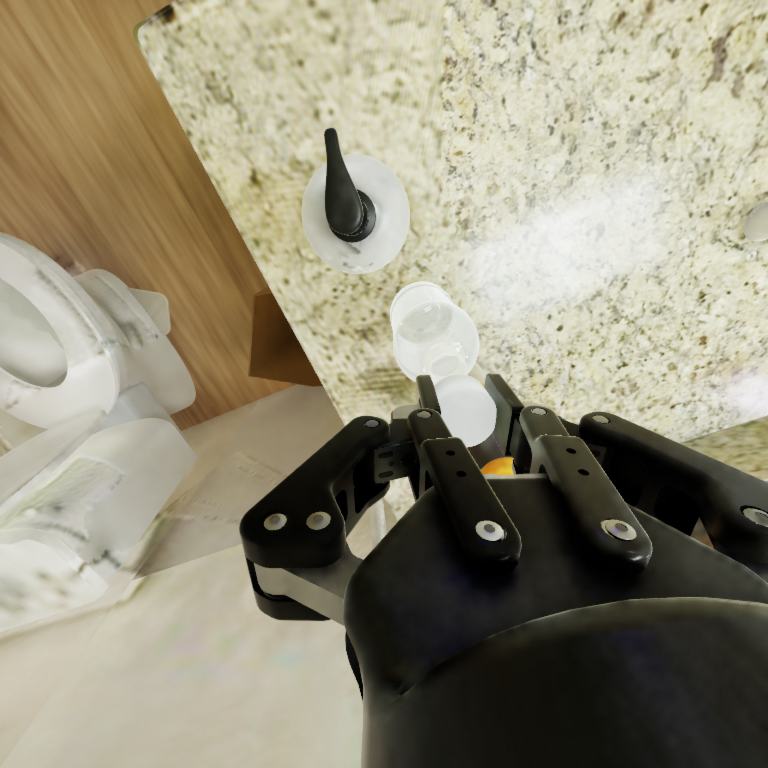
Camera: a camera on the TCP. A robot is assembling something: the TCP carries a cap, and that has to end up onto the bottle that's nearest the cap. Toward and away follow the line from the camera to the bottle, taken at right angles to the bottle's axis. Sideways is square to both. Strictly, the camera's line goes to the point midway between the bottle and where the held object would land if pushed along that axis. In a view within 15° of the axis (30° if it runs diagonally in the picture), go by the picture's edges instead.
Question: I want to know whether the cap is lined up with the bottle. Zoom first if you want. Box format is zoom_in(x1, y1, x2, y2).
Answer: zoom_in(380, 320, 500, 440)
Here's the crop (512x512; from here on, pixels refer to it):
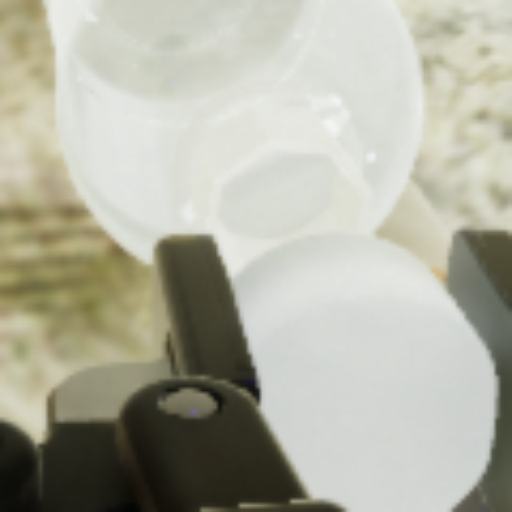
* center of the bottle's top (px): (288,219)
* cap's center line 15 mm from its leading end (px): (356,410)
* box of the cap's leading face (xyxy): [199, 231, 458, 470]
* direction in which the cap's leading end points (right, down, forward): [0.00, -0.34, 0.94]
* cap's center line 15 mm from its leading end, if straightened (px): (356,421)
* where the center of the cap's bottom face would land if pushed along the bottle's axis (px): (269,217)
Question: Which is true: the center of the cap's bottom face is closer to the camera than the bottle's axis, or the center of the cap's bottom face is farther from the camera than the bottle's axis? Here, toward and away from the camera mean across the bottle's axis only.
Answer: closer
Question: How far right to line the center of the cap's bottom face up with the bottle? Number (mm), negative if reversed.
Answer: 2.2
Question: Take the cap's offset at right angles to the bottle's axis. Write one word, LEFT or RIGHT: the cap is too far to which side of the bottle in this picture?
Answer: LEFT
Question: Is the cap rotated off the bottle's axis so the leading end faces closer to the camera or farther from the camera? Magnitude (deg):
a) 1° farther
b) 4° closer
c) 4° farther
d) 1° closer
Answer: c
